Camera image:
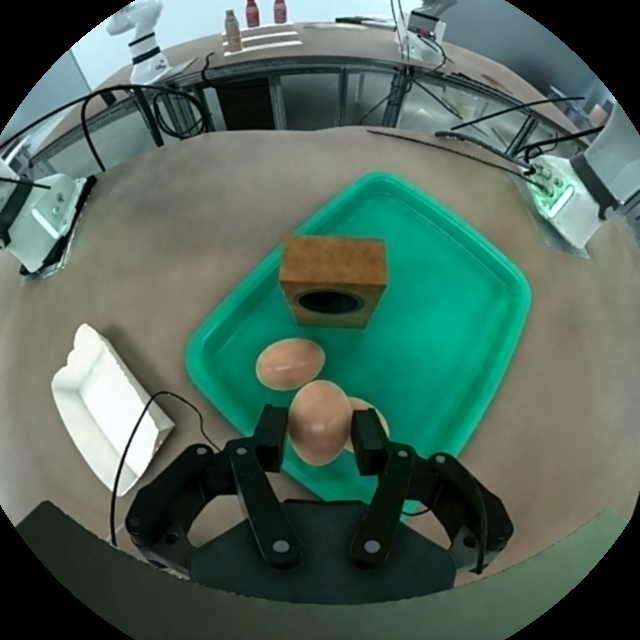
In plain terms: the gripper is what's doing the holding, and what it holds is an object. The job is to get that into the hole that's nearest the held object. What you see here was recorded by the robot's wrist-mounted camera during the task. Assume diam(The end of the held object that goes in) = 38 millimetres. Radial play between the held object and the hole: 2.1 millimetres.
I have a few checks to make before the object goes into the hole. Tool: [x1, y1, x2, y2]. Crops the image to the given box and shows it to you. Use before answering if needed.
[170, 200, 450, 480]
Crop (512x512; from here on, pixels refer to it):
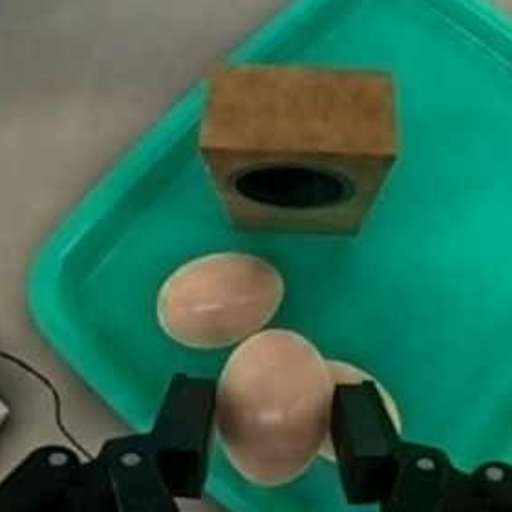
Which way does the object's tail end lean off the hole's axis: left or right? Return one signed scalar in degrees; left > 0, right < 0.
1
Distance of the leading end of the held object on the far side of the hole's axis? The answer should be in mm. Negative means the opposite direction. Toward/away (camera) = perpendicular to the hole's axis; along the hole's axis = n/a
2.7
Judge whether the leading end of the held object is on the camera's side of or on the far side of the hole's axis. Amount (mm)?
Far side, 2.7 mm
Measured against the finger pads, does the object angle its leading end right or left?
Right
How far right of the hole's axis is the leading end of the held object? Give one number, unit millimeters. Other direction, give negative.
-0.8
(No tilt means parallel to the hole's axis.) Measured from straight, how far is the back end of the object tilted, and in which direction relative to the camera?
6°, away from the camera
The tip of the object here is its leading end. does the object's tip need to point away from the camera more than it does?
yes
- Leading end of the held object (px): [280, 329]
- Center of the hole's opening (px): [289, 189]
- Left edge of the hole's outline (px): [235, 186]
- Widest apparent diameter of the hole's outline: 109 px
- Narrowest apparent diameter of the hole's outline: 39 px
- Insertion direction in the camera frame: [0.06, -0.95, 0.29]
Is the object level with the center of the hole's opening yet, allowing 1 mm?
No
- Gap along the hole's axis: 53.4 mm
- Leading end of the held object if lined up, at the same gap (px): [282, 329]
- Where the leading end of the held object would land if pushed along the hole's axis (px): [287, 191]
